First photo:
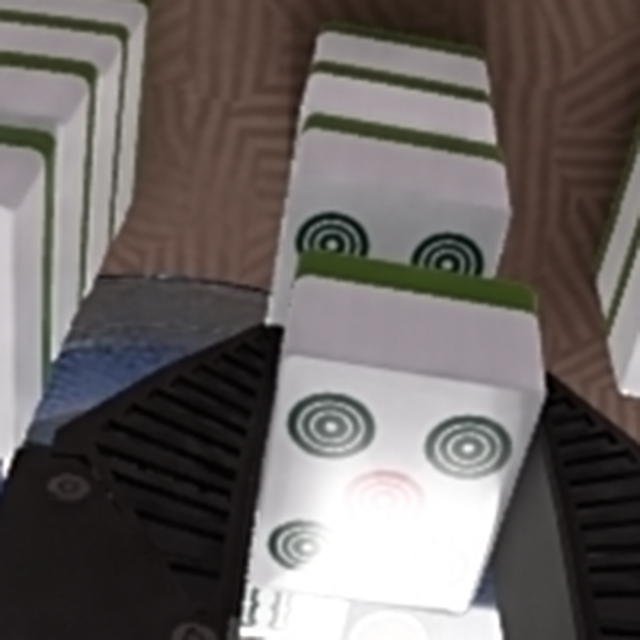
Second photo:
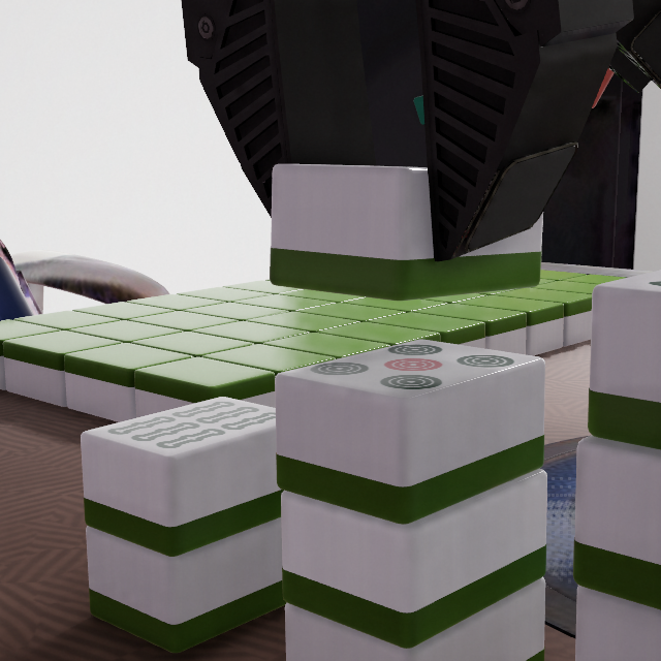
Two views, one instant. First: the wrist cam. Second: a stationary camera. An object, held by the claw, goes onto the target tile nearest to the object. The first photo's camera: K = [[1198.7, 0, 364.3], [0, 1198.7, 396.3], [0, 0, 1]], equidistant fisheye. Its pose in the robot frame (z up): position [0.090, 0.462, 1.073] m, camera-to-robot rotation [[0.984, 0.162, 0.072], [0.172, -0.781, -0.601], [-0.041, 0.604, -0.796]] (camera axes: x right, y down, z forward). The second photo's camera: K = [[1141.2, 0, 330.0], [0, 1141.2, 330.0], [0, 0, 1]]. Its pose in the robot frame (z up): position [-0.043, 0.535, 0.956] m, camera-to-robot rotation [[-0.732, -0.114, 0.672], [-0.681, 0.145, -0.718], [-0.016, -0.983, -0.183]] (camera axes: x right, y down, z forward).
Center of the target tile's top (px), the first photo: (376, 318)
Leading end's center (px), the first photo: (391, 388)
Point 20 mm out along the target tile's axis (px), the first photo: (372, 388)
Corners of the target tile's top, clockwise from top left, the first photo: (292, 170), (515, 209), (449, 446), (254, 414)
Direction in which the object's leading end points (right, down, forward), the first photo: [0.05, -0.65, 0.76]
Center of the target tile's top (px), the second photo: (413, 364)
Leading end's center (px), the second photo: (407, 286)
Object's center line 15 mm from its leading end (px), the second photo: (410, 215)
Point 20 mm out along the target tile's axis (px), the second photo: (412, 270)
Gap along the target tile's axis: 16.0 mm
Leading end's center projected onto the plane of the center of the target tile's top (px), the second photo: (408, 360)
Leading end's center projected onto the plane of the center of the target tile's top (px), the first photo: (393, 332)

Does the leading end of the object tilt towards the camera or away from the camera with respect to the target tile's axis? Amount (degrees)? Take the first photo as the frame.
3 degrees towards

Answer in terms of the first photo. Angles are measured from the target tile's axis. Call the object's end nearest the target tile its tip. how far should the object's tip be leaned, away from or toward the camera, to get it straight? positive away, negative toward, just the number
+3°

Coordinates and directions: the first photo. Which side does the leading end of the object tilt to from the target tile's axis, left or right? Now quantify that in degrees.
1 degree right

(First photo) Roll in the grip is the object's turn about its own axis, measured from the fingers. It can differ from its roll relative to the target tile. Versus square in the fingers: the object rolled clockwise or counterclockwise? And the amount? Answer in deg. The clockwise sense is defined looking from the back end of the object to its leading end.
1 degree counterclockwise

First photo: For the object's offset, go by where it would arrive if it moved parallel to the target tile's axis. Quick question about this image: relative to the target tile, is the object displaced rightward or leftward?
It's displaced rightward.

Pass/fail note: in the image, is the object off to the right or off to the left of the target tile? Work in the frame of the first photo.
Off to the right

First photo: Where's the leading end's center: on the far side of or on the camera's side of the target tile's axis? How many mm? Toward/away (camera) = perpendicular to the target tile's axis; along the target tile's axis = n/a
2.8 mm to the far side

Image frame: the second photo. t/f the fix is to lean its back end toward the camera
true

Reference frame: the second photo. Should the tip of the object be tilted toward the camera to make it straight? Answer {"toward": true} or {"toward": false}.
{"toward": false}
